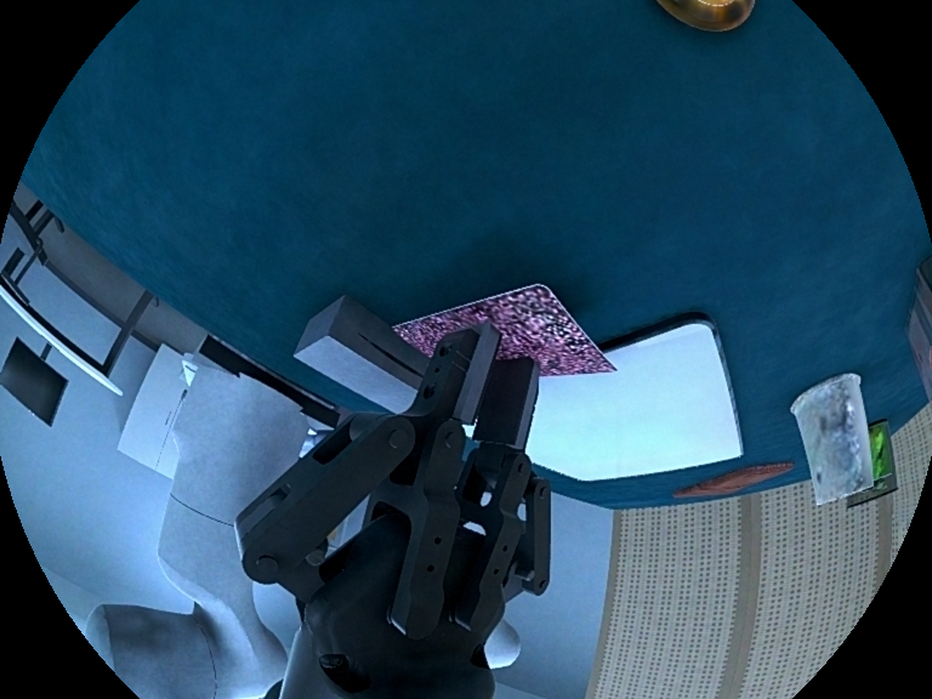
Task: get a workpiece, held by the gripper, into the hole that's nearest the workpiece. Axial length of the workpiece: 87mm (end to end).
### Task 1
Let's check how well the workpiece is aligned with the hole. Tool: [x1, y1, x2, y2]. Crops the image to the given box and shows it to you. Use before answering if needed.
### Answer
[270, 200, 640, 570]
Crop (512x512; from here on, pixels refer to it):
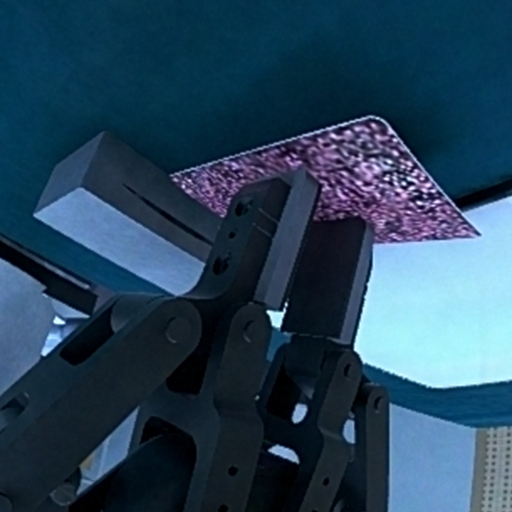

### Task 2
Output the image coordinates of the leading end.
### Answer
(227,217)

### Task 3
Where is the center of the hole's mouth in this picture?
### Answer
(180,224)

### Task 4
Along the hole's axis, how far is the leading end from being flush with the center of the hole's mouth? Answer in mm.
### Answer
17.9 mm

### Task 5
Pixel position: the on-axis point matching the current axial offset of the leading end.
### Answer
(211,215)

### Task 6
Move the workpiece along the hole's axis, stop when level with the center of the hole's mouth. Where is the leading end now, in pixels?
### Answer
(195,226)

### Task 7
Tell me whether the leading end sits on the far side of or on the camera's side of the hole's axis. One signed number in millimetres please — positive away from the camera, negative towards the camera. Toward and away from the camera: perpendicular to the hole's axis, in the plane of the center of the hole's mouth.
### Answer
7.5

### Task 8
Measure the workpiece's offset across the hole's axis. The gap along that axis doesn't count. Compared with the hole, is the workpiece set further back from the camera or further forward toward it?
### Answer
Further back

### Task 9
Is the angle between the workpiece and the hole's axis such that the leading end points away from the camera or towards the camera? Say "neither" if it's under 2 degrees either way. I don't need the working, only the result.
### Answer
away

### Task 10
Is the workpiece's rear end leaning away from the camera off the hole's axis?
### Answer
no
